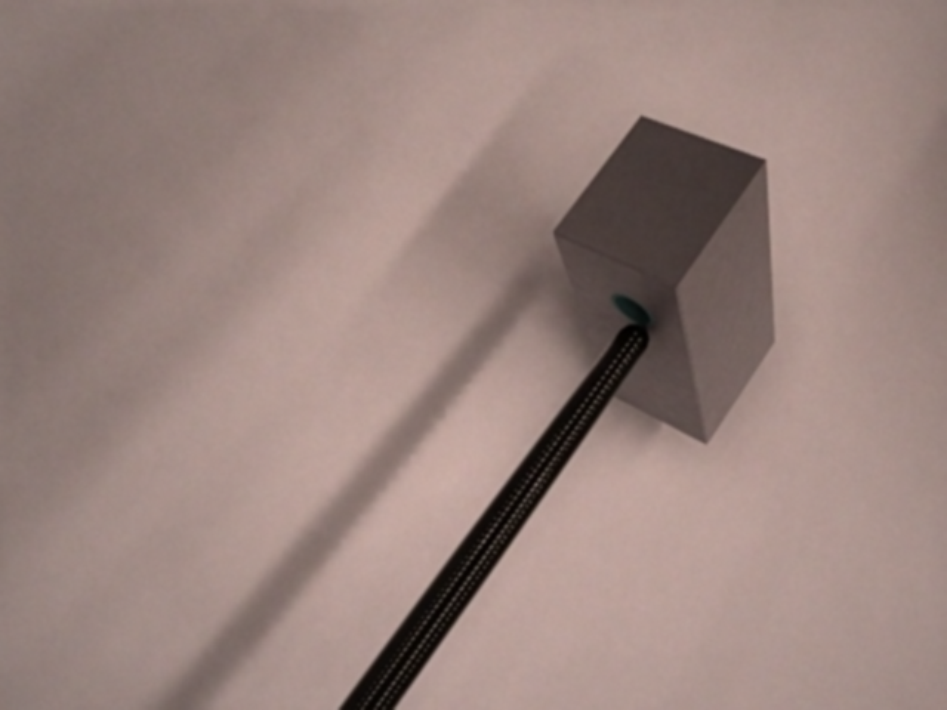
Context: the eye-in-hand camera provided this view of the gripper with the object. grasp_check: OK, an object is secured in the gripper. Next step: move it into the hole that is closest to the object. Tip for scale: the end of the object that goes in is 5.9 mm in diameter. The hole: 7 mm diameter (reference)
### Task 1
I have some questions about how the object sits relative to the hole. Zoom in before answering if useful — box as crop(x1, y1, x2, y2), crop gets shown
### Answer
crop(530, 270, 730, 470)
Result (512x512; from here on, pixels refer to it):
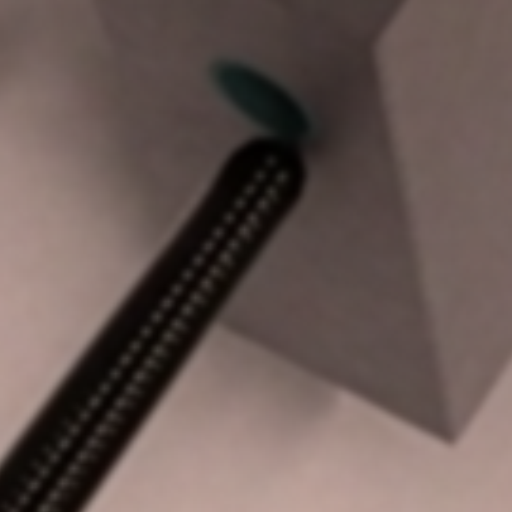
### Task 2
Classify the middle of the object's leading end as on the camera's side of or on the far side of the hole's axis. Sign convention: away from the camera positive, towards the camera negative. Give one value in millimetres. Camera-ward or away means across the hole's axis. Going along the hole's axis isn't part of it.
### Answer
+4.2
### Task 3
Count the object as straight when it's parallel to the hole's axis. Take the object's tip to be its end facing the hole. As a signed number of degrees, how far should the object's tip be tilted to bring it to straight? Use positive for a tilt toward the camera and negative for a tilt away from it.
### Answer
+4°
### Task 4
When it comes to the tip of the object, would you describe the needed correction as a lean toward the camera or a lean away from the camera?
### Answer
Toward
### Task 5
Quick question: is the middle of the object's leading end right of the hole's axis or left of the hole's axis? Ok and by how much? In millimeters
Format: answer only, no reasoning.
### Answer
right, 3.0 mm
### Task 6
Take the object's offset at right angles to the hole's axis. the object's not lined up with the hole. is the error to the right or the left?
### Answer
to the right
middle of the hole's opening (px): (263, 100)
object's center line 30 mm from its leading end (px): (37, 494)
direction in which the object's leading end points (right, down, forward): [0.58, -0.74, 0.33]
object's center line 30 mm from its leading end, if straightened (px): (35, 503)
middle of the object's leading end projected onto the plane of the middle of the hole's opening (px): (287, 146)
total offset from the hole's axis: 5.2 mm
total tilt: 4°
